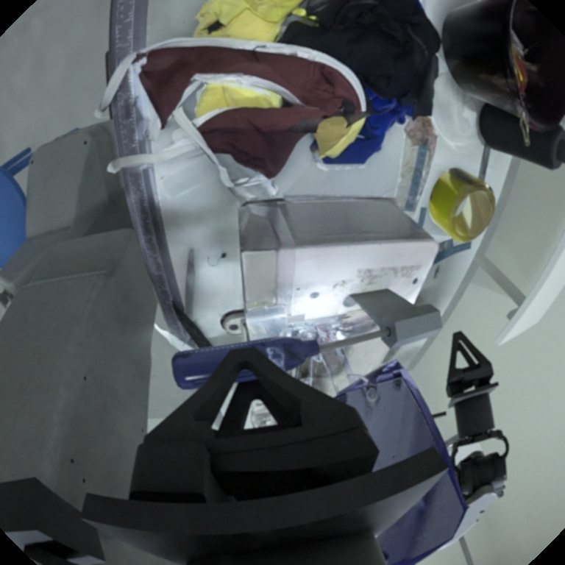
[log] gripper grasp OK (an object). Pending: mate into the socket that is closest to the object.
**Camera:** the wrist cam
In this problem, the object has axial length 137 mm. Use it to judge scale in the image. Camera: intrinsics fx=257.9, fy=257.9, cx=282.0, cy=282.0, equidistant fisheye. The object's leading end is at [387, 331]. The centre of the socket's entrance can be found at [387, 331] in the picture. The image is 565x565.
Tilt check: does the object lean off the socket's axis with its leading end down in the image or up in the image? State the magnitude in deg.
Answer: up, 1.7°

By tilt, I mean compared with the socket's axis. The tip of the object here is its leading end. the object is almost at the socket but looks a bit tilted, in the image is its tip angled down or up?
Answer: its tip is angled up.

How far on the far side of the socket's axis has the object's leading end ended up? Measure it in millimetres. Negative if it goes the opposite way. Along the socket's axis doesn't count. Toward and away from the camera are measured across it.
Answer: -2.4

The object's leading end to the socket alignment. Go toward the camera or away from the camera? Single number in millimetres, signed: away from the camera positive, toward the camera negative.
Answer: 2.4

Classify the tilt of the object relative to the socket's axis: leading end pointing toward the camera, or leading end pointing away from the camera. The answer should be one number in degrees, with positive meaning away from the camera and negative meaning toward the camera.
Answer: 2.4

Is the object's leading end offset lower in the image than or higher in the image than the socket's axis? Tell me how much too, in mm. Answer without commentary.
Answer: higher, 0.1 mm

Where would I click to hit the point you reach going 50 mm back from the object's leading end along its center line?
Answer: [320, 348]

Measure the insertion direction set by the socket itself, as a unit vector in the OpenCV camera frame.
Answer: [0.98, -0.12, 0.18]

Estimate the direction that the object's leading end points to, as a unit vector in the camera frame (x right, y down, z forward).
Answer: [0.96, -0.14, 0.23]

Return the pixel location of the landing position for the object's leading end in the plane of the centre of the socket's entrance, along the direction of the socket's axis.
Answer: [389, 331]

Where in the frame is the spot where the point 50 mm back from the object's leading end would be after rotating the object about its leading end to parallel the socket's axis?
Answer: [319, 346]
